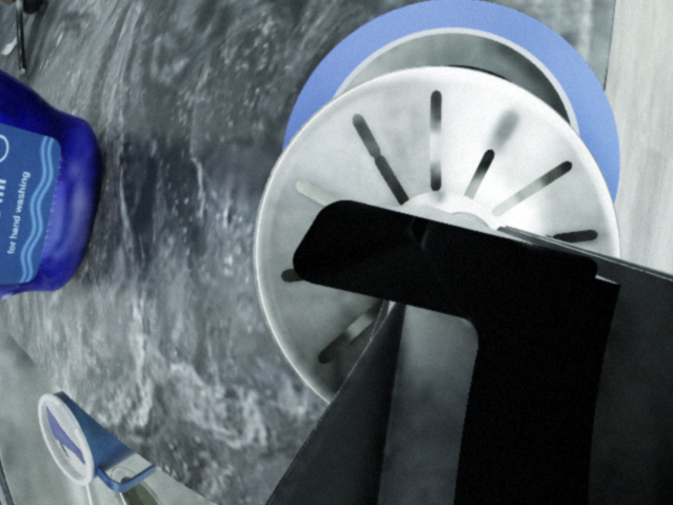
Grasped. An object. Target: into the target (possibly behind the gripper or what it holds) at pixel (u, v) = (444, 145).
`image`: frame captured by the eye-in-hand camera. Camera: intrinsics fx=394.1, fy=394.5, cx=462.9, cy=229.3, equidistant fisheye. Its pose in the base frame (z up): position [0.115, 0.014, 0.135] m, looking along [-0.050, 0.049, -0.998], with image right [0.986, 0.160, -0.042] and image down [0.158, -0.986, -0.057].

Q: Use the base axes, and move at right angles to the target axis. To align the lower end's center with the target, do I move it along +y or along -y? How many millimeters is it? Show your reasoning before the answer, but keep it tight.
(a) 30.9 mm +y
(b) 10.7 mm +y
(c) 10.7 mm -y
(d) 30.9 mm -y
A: Move right ≈ -0.7 mm, along [0.99, 0.16, 0.00]
Move down in the image ≈ -31.3 mm, along [0.16, -0.99, 0.00]
y: -0.7 × 0.16 + -31.3 × -0.99 = 30.9 mm
Answer: a

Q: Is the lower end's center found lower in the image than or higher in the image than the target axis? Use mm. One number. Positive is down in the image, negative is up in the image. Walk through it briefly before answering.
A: Lower end at (440, 253), target at (444, 145)
Gap along the axis ≈ 16.1 mm
Pushed straight in, it lands at (446, 253)
Its miss has a component of 108.0 px down in the image
Scale that way ≈ 3.45 px/mm
Offset = 108.0 / 3.45 = 31.3 mm
Answer: +31.3

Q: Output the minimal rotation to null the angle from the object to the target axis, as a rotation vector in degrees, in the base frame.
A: [4, -18, 0]

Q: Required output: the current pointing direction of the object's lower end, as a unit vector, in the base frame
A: [-0.31, -0.06, -0.95]

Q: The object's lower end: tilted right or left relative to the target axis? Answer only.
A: Left

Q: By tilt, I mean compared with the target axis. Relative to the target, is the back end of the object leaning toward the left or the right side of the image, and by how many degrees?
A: Toward the right side, 19 degrees

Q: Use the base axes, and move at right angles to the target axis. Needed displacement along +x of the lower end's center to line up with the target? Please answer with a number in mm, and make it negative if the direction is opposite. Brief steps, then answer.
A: Move right ≈ -0.7 mm, along [0.99, 0.16, 0.00]
Move down in the image ≈ -31.3 mm, along [0.16, -0.99, 0.00]
x: -0.7 × 0.99 + -31.3 × 0.16 = -5.7 mm
Answer: -5.7

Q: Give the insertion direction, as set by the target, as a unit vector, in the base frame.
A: [0.00, 0.00, -1.00]

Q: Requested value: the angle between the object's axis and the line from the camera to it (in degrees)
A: 13

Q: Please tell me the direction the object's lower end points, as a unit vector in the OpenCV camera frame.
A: [-0.28, 0.07, 0.96]

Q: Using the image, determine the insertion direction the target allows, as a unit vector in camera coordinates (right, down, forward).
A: [0.04, 0.06, 1.00]
